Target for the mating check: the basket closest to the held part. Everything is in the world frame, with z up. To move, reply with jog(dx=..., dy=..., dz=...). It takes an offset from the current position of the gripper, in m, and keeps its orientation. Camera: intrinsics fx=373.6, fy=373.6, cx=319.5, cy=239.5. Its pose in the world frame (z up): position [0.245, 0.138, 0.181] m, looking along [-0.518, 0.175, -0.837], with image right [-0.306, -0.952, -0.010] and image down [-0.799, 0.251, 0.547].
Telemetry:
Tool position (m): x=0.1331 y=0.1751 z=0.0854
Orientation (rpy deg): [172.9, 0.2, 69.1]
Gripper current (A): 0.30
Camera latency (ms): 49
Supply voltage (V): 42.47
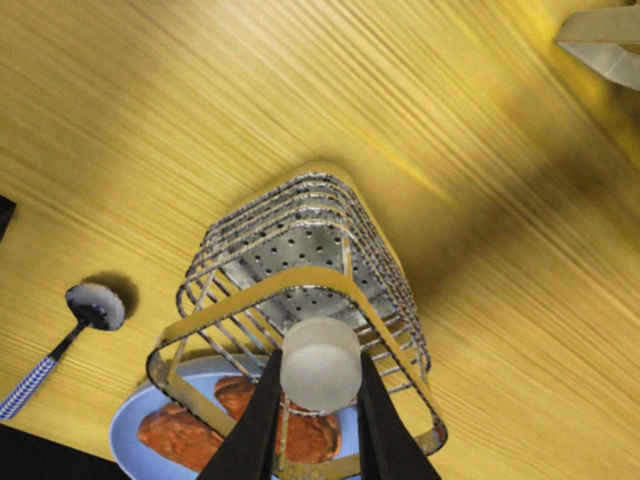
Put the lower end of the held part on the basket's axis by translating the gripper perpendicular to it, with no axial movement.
jog(dx=0.0001, dy=0.0043, dz=0.0000)

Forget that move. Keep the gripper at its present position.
jog(dx=0.0000, dy=0.0000, dz=0.0000)
